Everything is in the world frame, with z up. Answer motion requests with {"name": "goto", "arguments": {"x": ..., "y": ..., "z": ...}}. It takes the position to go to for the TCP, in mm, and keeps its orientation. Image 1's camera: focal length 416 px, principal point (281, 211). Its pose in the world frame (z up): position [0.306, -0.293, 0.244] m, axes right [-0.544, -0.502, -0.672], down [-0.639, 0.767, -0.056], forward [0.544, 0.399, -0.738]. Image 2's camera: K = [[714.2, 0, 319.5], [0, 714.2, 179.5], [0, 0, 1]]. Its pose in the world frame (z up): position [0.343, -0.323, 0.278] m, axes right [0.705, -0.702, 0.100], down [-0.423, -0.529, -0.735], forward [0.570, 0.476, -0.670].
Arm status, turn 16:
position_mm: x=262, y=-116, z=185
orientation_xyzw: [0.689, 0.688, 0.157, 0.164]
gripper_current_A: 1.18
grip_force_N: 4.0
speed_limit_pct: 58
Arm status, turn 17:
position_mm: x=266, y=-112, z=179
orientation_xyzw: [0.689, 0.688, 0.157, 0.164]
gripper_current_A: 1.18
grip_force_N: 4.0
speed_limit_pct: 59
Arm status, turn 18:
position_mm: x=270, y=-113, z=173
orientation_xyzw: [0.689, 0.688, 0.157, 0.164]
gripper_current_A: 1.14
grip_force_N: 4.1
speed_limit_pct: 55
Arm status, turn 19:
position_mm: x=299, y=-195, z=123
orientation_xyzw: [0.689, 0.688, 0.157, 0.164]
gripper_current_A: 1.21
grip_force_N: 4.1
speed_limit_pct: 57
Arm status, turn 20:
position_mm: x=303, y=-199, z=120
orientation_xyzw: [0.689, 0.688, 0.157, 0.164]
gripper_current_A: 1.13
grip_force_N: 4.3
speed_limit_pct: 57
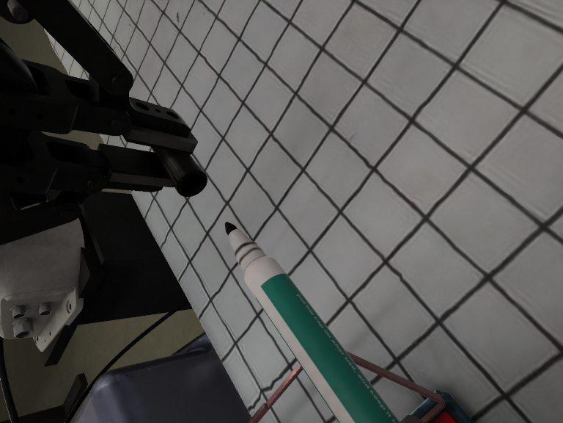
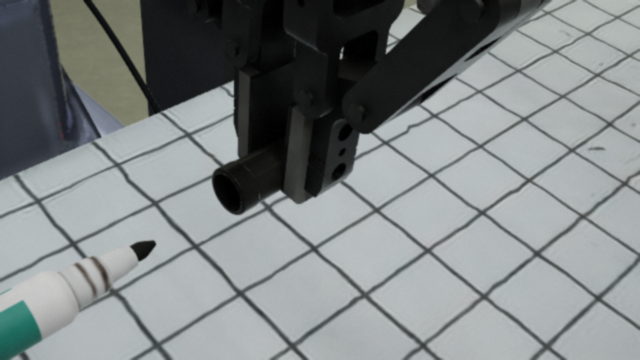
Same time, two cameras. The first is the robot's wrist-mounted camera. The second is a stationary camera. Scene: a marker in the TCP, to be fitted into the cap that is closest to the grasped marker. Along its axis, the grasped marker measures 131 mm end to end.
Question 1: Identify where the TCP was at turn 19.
x=299, y=-195, z=123
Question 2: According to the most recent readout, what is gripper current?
1.13 A
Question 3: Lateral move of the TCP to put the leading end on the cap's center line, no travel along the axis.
{"name": "goto", "arguments": {"x": 303, "y": -201, "z": 127}}
